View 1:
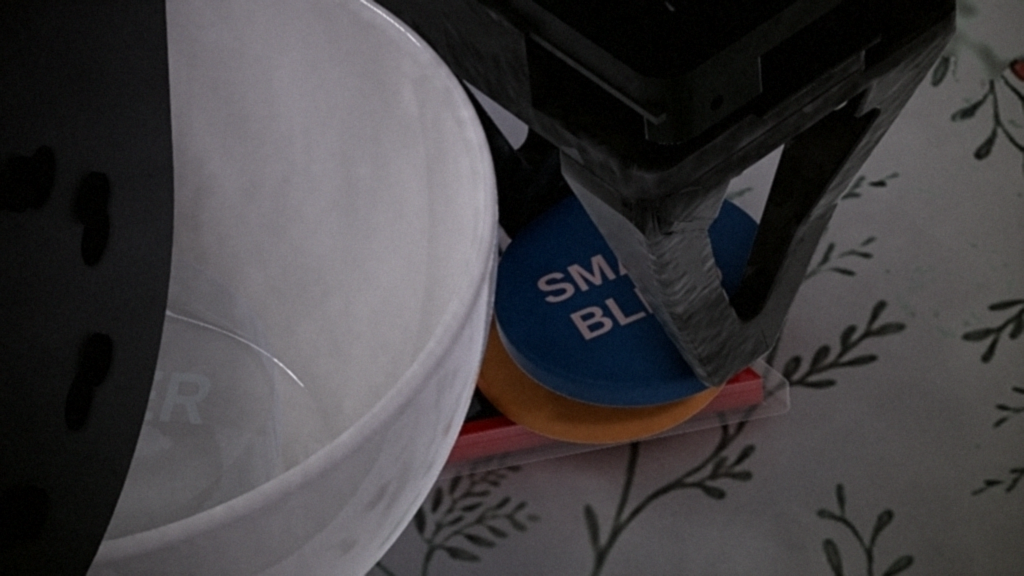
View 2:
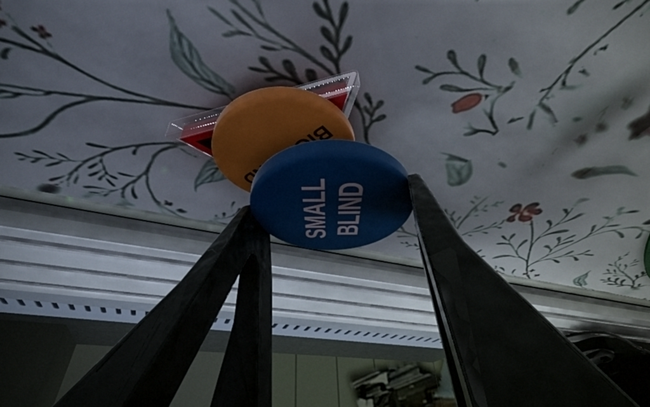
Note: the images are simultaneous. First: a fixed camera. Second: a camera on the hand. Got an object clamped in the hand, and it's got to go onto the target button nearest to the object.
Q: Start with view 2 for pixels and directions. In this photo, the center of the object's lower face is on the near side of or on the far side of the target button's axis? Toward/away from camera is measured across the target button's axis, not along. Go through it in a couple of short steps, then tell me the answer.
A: View 2: leading end at (331, 196), target button at (284, 157)
View 1: leading end at (637, 302), target button at (602, 318)
Let g be the gap along the axis, d the offset away from view 2's camera, and s the offset to the right in view 2
s ≈ 15.1 mm
In view 2 it looks 11.1 mm out along the axis: 0.71 g + 0.7 d - 0.06 s = 11.1
In view 1 it looks 6.4 mm across the axis (right is positive): -0.94 d + 0.33 s = 6.4
Solving: g = 18.4 mm, d = -1.5 mm
So: Near side
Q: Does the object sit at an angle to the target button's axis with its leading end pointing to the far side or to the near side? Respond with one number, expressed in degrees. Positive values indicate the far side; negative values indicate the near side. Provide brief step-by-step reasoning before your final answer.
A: Leading end at (331, 196)
10 mm back along its center line: (332, 223)
If it were straight, that would be at (333, 223)
The difference has a component of 0.3 px to the far side
At about 1.91 px/mm, that's 0.3 / 1.91 = 0.2 mm
Its back end leans asin(0.2 / 10) = 1° that way, so its leading end points to the near side
So: -1
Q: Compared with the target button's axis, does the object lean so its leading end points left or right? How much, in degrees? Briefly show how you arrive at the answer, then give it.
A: Leading end at (331, 196)
10 mm back along its center line: (332, 223)
If it were straight, that would be at (333, 223)
The difference has a component of 1.2 px left
At about 3.39 px/mm, that's 1.2 / 3.39 = 0.4 mm
Its back end leans asin(0.4 / 10) = 2° that way, so its leading end points right
So: 2 deg right
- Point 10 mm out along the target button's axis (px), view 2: (284, 179)
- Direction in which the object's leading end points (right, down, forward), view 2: [0.00, -0.81, 0.59]
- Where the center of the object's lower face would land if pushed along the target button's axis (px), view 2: (328, 154)
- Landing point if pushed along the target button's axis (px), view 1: (643, 373)
